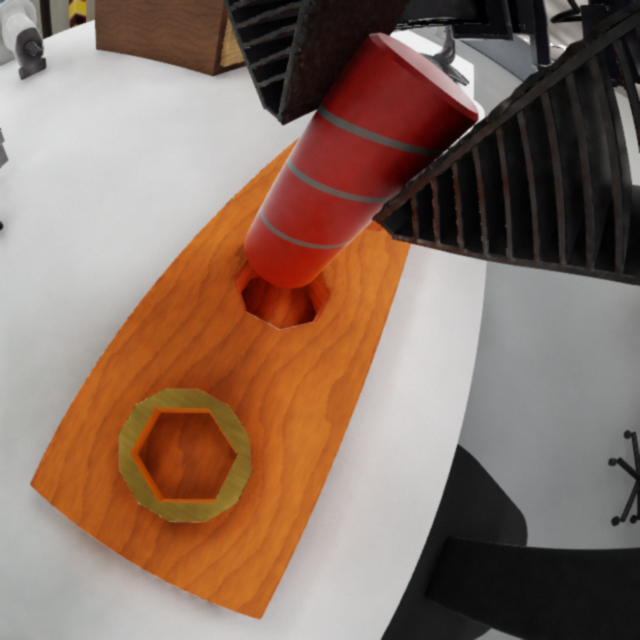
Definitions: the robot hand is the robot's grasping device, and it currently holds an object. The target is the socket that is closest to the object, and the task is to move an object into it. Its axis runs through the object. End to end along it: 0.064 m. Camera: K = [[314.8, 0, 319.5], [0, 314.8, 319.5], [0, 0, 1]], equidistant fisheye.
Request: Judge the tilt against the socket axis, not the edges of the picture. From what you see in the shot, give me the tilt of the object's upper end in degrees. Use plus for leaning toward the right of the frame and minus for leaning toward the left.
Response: 12°

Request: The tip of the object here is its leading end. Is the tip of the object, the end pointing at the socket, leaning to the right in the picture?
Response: No
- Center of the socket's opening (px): [284, 285]
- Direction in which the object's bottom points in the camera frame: [-0.47, 0.36, 0.81]
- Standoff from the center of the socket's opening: 0.0044 m
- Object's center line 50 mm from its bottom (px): [385, 121]
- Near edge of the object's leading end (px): [271, 285]
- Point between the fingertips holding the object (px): [369, 140]
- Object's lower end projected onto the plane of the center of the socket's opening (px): [279, 262]

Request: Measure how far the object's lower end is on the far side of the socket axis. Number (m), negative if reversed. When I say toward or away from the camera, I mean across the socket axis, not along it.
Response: 0.0077

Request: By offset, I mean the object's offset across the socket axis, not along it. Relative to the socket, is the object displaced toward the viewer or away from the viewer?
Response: Away from the viewer
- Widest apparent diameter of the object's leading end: 80 px
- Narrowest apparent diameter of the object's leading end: 62 px
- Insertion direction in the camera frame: [-0.28, 0.43, 0.86]

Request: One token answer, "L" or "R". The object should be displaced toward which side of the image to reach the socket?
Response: R
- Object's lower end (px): [282, 253]
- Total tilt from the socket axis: 12°
